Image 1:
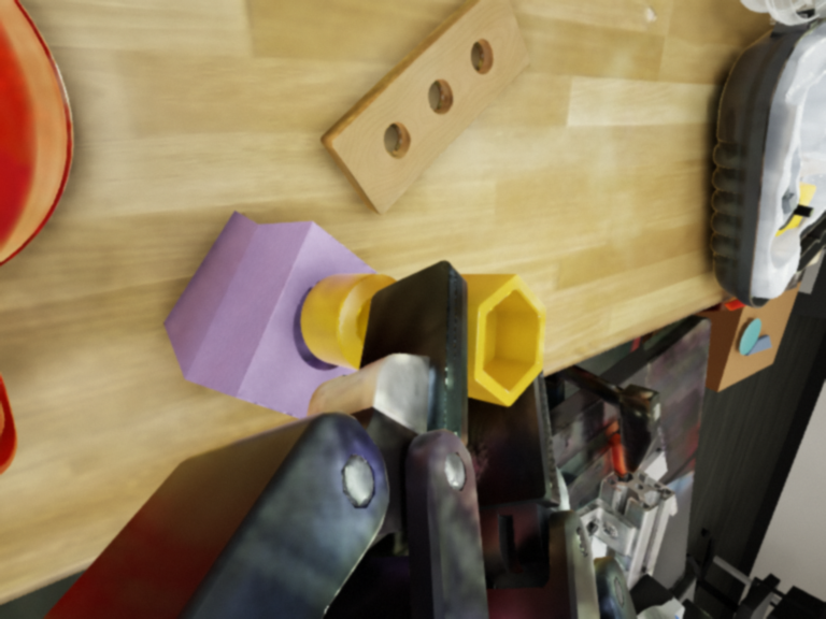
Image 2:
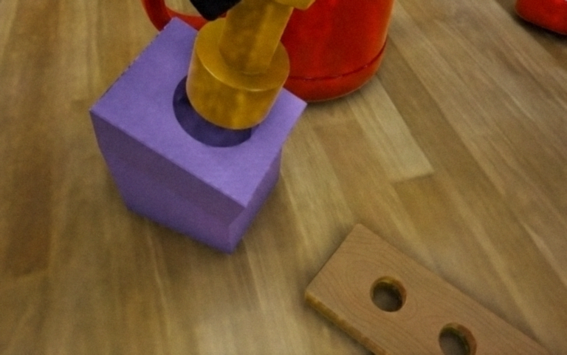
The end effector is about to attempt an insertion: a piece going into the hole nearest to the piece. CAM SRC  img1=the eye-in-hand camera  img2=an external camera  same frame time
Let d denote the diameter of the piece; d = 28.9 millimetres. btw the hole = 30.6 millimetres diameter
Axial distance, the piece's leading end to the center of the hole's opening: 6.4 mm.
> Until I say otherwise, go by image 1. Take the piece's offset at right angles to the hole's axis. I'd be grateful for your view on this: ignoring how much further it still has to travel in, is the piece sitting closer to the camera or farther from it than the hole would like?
closer
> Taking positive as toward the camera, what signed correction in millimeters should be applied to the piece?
-2.1 mm
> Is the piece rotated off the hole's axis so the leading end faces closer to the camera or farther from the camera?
Farther
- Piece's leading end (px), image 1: (340, 318)
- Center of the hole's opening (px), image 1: (330, 324)
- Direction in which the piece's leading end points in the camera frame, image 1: [-0.68, -0.06, 0.73]
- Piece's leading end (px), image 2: (229, 94)
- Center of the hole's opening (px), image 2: (218, 106)
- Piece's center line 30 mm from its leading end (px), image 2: (253, 25)
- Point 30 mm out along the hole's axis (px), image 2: (236, 55)
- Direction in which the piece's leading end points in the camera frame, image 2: [-0.33, 0.45, 0.83]
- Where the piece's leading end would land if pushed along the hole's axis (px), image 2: (226, 103)
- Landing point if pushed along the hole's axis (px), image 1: (326, 317)
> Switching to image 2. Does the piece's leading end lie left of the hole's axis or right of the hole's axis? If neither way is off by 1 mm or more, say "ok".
Right
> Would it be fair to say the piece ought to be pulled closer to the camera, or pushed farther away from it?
pulled
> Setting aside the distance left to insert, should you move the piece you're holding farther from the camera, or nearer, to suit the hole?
Nearer
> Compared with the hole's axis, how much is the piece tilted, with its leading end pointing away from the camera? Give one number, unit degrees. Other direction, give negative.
-9
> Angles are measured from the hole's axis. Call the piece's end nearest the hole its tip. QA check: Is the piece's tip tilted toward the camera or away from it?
The tip is tilted 9° toward the camera.
